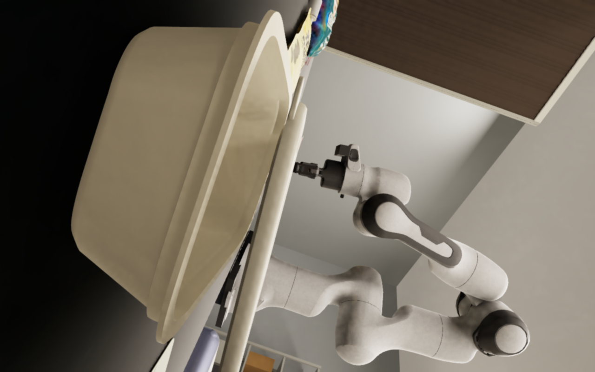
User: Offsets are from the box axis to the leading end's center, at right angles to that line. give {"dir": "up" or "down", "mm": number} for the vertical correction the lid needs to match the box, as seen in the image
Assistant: {"dir": "up", "mm": 23}
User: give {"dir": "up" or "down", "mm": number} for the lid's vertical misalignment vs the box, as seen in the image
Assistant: {"dir": "down", "mm": 23}
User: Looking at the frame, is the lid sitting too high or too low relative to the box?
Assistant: Too low
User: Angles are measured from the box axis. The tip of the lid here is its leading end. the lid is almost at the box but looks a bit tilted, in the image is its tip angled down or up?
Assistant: its tip is angled down.
